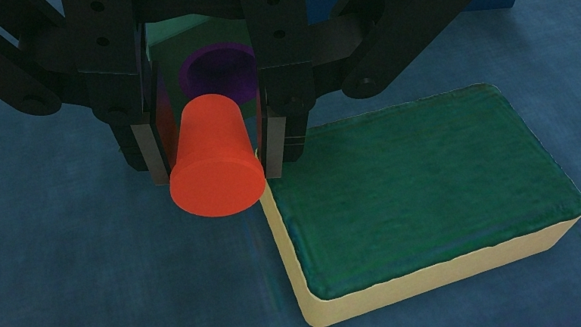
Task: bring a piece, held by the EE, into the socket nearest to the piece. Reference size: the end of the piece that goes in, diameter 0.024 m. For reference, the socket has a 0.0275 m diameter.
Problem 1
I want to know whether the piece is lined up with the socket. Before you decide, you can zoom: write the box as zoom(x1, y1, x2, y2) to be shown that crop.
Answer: zoom(80, 20, 320, 260)
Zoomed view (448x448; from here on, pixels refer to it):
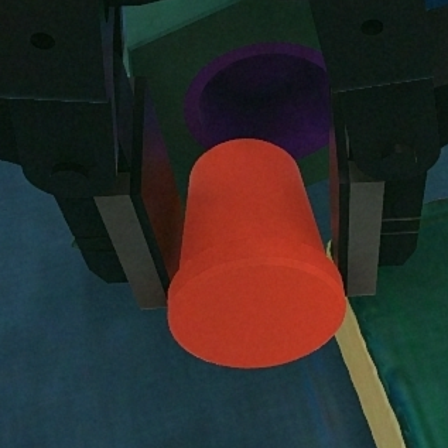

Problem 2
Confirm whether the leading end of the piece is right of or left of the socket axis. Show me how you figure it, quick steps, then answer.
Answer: Leading end at (245, 177), socket at (269, 107)
Gap along the axis ≈ 15.1 mm
Pushed straight in, it lands at (237, 119)
Its miss has a component of 33.8 px left
Scale that way ≈ 5.15 px/mm
Offset = 33.8 / 5.15 = 6.6 mm
=> left

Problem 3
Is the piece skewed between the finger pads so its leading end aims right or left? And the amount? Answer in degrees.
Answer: left, 4°

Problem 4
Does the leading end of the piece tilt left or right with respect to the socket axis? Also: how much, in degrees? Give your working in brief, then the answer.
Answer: Leading end at (245, 177)
30 mm back along its center line: (257, 300)
If it were straight, that would be at (263, 309)
The difference has a component of 4.4 px left
At about 6.0 px/mm, that's 4.4 / 6.0 = 0.7 mm
Its rear end leans asin(0.7 / 30) = 1° that way, so its leading end points right
=> right, 1°

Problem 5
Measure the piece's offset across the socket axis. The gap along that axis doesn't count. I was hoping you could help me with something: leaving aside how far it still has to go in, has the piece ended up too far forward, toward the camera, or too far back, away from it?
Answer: back

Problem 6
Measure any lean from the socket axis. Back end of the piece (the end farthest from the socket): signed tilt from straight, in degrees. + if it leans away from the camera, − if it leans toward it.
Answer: -5°
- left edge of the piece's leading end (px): (189, 183)
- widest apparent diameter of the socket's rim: 142 px
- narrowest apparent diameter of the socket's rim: 102 px
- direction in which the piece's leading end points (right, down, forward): [-0.17, -0.75, 0.64]
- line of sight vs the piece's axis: 44°
